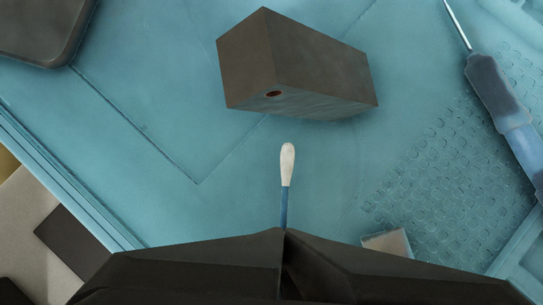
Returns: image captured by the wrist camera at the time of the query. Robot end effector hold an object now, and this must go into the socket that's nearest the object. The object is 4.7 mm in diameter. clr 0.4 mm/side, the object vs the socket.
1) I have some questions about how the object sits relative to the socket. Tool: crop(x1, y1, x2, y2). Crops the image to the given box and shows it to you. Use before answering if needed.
crop(210, 80, 420, 290)
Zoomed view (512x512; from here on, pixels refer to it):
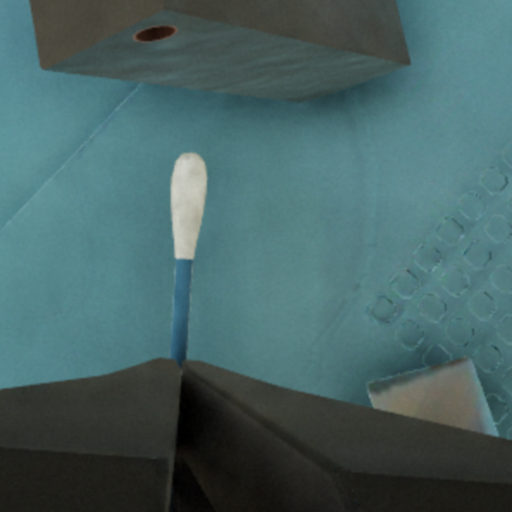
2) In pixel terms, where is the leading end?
(191,152)
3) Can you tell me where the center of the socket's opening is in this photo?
(155,33)
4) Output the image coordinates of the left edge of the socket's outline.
(135,37)
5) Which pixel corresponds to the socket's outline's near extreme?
(153,27)
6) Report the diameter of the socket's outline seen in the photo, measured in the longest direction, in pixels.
40 px
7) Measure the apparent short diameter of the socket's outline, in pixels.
13 px
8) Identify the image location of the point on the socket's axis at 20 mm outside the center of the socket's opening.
(182,176)
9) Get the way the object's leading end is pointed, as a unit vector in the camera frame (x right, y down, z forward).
[0.07, -0.98, 0.17]
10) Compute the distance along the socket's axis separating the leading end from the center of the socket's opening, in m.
0.0167 m
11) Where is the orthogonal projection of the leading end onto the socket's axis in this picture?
(177,151)
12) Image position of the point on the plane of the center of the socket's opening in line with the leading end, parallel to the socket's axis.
(168,36)
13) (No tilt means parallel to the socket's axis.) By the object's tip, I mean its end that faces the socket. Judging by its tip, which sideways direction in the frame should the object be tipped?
Left
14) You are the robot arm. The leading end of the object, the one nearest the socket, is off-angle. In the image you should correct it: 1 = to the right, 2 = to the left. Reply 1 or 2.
2
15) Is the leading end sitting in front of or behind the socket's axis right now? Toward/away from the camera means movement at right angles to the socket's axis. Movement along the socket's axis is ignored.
Behind
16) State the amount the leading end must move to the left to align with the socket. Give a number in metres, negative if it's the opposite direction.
+0.0017
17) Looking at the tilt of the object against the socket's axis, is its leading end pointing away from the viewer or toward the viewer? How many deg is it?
Away, 2 degrees
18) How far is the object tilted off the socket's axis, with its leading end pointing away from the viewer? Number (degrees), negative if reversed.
+2
